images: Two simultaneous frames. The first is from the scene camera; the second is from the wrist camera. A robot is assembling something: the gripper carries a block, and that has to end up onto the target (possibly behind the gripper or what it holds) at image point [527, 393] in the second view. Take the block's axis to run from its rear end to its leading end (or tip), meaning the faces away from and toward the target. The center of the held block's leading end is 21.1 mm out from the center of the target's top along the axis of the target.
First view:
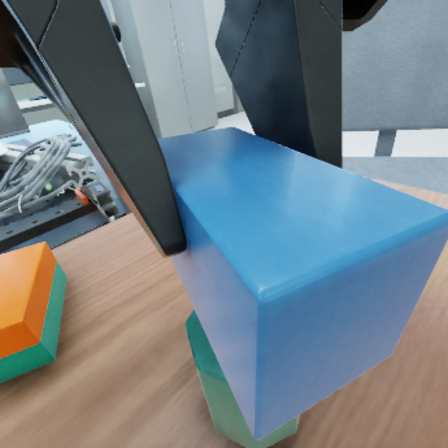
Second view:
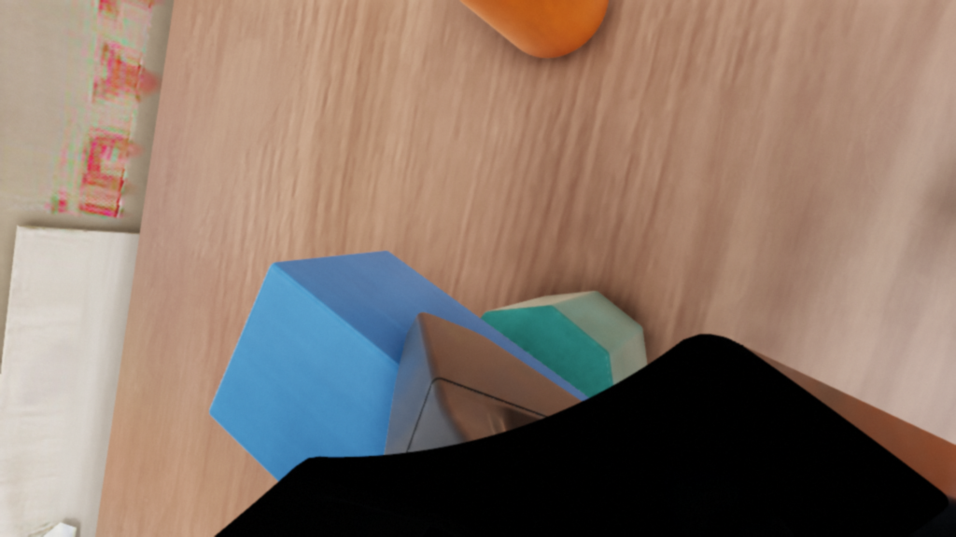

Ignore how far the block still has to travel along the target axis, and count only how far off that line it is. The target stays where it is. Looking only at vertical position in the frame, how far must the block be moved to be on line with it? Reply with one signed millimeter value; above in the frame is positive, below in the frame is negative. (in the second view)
-2.1 mm

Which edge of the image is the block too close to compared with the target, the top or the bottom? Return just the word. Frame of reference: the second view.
top

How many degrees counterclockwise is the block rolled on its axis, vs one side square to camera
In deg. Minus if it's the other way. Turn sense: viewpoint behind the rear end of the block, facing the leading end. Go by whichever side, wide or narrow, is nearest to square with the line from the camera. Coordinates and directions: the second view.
24

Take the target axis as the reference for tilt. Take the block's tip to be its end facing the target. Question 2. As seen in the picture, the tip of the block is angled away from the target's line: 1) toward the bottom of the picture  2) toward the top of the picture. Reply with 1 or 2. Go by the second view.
2

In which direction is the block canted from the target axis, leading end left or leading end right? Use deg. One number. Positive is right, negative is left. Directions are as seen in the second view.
3

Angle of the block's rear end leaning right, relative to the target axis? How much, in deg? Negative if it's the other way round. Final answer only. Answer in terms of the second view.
-3

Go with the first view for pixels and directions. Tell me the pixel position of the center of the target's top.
(245, 320)

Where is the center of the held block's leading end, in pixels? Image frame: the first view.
(241, 276)

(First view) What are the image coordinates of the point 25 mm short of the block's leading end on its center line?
(239, 183)

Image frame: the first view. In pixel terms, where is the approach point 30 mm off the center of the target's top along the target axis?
(236, 241)

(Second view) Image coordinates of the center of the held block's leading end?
(478, 407)

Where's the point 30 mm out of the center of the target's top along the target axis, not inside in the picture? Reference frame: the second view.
(465, 435)

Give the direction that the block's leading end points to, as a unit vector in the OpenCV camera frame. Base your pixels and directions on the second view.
[0.44, -0.09, 0.89]

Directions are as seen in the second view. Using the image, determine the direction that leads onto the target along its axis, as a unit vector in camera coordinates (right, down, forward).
[0.40, -0.04, 0.92]

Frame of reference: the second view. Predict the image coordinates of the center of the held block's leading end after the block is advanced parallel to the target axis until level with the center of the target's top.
(519, 382)

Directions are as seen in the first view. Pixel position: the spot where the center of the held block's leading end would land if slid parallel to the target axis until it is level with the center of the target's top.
(247, 328)
